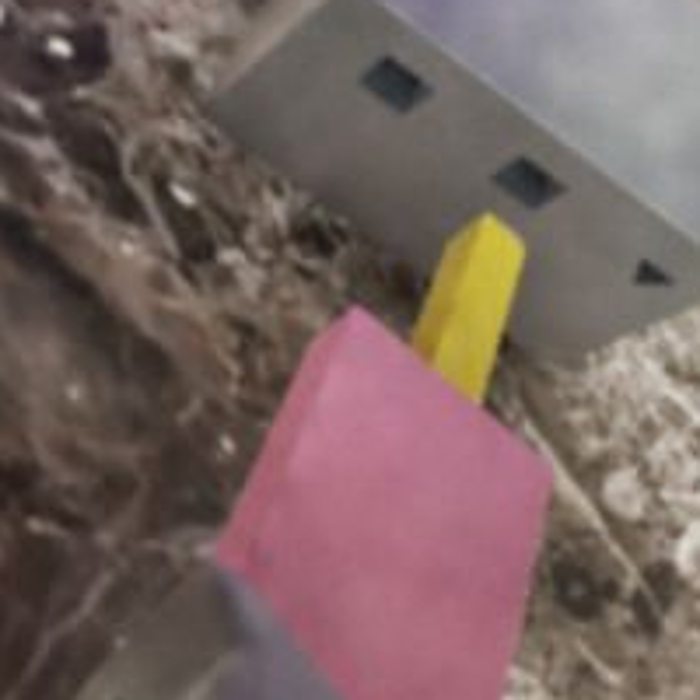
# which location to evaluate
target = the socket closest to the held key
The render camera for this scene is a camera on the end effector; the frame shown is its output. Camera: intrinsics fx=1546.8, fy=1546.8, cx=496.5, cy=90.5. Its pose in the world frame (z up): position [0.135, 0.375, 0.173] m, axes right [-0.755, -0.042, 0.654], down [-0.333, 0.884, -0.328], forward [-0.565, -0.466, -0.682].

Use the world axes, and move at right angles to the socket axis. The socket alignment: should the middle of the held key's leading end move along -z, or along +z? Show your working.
Move right ≈ 2.1 mm, along [-0.80, 0.30, 0.51]
Move to the far side ≈ 5.3 mm, along [-0.48, 0.18, -0.86]
z: 2.1 × 0.51 + 5.3 × -0.86 = -3.5 mm
Final answer: -z
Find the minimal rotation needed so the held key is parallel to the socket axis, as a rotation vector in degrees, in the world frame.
[-16, 6, 8]
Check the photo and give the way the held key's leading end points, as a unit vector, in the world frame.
[-0.45, -0.84, -0.29]
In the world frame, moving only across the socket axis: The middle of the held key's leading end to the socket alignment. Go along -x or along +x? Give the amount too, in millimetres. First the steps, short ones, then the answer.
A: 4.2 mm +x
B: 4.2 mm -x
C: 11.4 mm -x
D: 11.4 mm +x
Move right ≈ 2.1 mm, along [-0.80, 0.30, 0.51]
Move to the far side ≈ 5.3 mm, along [-0.48, 0.18, -0.86]
x: 2.1 × -0.8 + 5.3 × -0.48 = -4.2 mm
Final answer: B
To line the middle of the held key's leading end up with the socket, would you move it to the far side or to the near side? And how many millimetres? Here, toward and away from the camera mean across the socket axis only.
5.3 mm to the far side
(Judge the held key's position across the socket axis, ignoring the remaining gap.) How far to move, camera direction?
5.3 mm away from the camera.
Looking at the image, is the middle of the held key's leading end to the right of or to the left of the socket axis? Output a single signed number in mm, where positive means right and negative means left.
-2.1
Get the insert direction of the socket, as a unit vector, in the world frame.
[-0.35, -0.94, 0.00]
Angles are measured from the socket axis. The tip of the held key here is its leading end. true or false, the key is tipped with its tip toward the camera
false
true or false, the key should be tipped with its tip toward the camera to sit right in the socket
true
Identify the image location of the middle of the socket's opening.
(527, 183)
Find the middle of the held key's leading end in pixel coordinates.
(490, 233)
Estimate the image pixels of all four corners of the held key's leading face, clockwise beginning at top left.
(457, 231), (488, 205), (523, 235), (492, 260)
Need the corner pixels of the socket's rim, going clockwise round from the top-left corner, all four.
(487, 177), (522, 155), (568, 190), (532, 211)
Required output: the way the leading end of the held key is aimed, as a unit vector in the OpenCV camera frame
[0.19, -0.50, 0.85]
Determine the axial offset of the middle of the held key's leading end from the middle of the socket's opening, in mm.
12.9
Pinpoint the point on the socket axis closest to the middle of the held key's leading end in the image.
(497, 261)
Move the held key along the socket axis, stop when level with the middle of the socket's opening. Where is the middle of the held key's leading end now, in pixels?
(521, 154)
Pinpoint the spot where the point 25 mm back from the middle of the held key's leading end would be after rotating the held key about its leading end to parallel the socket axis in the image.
(421, 407)
